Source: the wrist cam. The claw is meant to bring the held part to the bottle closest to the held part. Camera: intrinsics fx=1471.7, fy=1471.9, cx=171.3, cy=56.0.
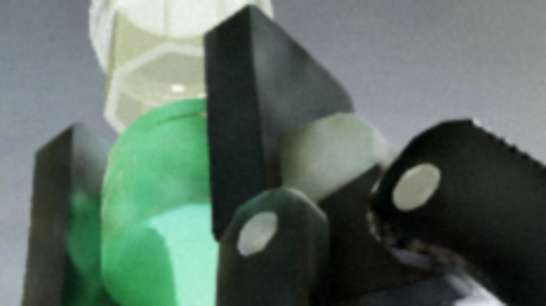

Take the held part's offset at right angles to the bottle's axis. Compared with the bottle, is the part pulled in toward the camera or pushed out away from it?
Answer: Pushed out
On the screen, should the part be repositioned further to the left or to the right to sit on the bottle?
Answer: It should be repositioned further to the left.
